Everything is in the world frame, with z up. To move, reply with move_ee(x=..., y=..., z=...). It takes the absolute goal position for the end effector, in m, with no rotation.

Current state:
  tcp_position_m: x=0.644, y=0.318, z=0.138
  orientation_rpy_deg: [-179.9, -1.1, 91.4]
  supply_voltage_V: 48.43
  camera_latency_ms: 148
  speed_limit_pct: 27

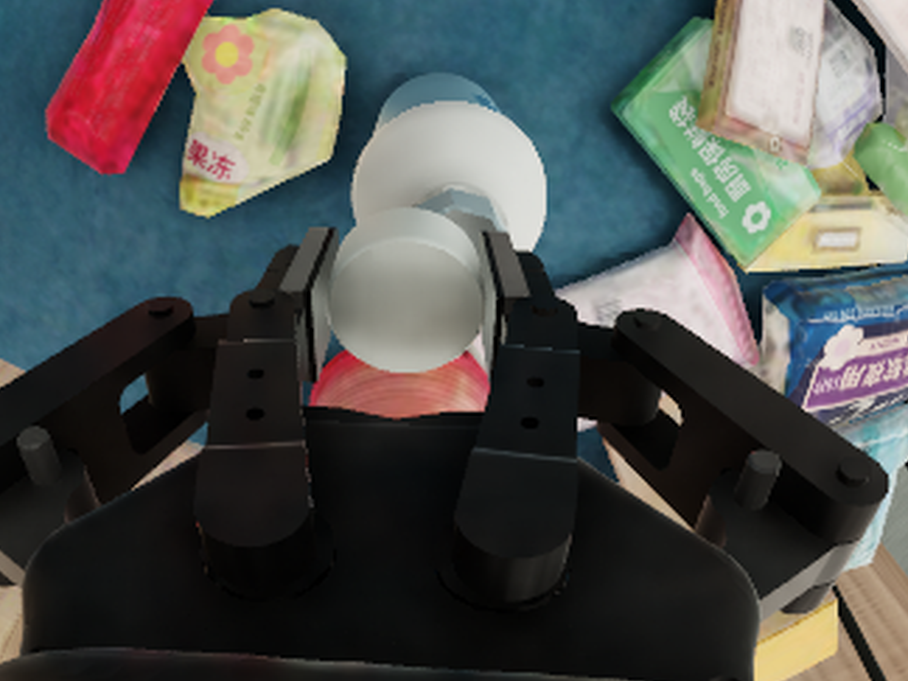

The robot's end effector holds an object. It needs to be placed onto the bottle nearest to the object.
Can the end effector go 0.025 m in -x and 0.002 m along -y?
move_ee(x=0.619, y=0.316, z=0.138)
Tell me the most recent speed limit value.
27%
